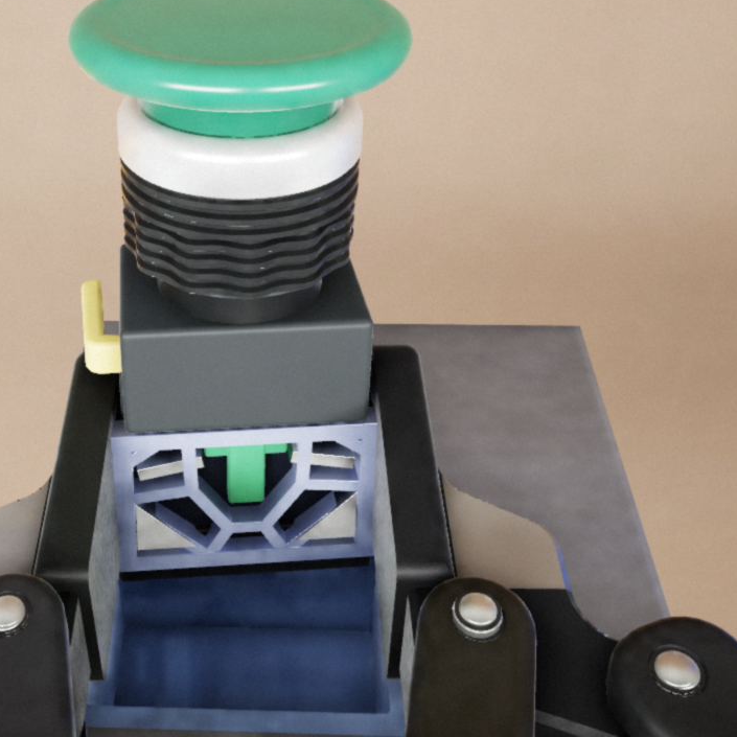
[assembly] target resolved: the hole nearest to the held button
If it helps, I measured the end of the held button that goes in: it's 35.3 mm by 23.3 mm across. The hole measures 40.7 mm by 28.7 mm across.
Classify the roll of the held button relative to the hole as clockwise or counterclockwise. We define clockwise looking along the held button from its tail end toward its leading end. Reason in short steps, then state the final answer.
Across its leading end, its midline runs from (118, 529) to (357, 514)
Matched to the hole, that would run from (119, 517) to (359, 526)
So it's rolled about 8° counterclockwise
Answer: Counterclockwise
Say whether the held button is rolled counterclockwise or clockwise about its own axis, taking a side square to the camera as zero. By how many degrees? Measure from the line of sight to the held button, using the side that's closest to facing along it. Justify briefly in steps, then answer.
Across its leading end, its midline runs from (118, 529) to (357, 514)
Square to the camera, that would run from (119, 521) to (359, 522)
So it's rolled about 5° counterclockwise
Answer: 5° counterclockwise
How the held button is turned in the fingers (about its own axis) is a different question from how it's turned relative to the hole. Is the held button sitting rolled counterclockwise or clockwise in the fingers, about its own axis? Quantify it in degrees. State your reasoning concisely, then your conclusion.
Across its leading end, its midline runs from (118, 529) to (357, 514)
Square in the fingers, that would run from (119, 519) to (359, 524)
So it's rolled about 7° counterclockwise
Answer: 7° counterclockwise
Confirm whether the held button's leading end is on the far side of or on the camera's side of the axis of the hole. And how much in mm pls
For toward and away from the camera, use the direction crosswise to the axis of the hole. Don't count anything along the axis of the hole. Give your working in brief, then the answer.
Leading end at (238, 521), hole at (240, 616)
Gap along the axis ≈ 9.1 mm
Pushed straight in, it lands at (240, 562)
Its miss has a component of 54.2 px away from the camera
Scale that way ≈ 5.75 px/mm
Offset = 54.2 / 5.75 = 9.4 mm
Answer: 9.4 mm to the far side
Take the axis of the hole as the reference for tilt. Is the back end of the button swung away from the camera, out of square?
Yes
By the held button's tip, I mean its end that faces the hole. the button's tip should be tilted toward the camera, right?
no
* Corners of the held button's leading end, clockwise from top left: (118, 479), (344, 466), (371, 569), (118, 585)
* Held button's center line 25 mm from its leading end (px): (239, 381)
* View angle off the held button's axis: 48°
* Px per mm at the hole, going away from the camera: 6.0
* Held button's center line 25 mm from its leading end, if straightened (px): (234, 397)
